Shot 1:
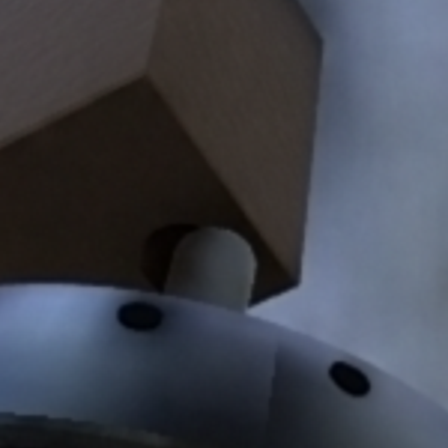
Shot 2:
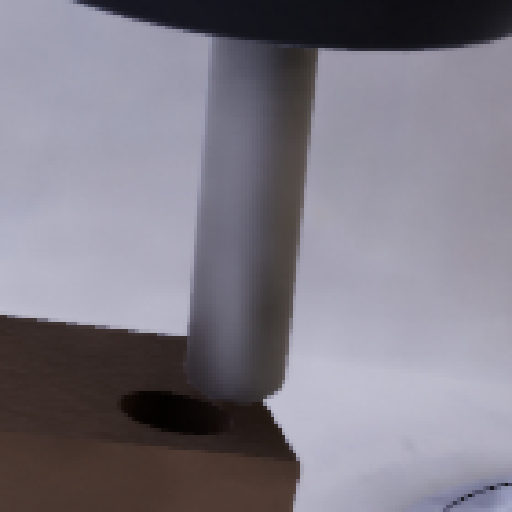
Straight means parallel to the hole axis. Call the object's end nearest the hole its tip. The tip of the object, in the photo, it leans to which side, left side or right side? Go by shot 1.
right
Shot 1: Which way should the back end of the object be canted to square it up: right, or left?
It should be canted right.
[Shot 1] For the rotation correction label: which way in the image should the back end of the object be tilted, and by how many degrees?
Right, 2.6°
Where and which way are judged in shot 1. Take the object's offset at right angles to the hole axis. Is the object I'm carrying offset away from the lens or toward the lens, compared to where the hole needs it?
It's offset toward the lens.
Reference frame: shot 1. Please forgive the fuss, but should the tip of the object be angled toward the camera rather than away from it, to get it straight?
No
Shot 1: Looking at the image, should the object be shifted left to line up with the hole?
Yes
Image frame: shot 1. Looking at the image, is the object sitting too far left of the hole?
No
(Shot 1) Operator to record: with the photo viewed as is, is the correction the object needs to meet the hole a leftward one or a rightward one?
Leftward
